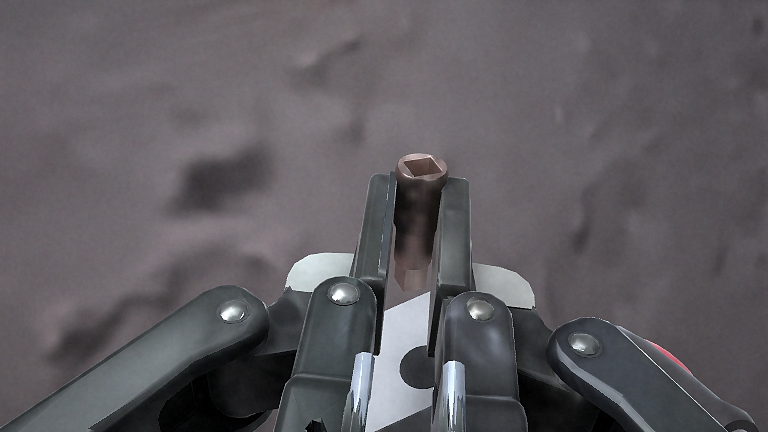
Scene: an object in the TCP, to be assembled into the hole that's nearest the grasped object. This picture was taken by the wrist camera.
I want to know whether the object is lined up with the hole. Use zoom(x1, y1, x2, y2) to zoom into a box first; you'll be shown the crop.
zoom(250, 80, 550, 380)
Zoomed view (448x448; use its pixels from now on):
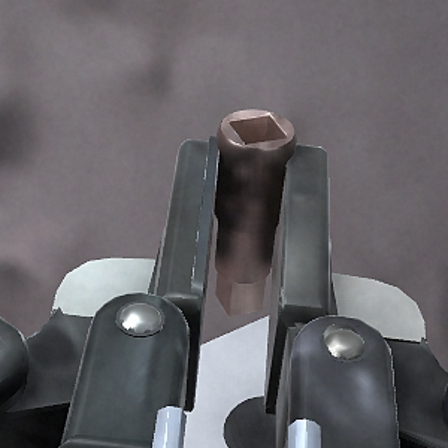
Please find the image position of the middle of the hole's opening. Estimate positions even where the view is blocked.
(260, 428)
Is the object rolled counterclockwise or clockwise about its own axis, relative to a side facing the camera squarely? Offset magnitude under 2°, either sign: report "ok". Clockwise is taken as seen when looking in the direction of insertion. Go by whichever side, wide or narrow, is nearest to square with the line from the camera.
Counterclockwise
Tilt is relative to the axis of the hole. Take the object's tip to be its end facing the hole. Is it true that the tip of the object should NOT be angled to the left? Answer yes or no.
yes
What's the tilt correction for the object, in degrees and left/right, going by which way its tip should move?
17° right
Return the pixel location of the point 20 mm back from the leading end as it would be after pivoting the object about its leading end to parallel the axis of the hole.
(215, 221)
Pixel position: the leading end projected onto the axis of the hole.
(238, 355)
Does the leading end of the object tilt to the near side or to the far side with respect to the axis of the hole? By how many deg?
7° to the near side
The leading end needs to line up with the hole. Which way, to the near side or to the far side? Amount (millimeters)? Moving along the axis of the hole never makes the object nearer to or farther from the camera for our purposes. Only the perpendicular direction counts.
10.5 mm to the near side
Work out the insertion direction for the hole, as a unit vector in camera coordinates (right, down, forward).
[0.20, 0.69, 0.70]
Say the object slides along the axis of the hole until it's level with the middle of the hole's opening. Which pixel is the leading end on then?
(259, 376)
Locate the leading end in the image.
(238, 302)
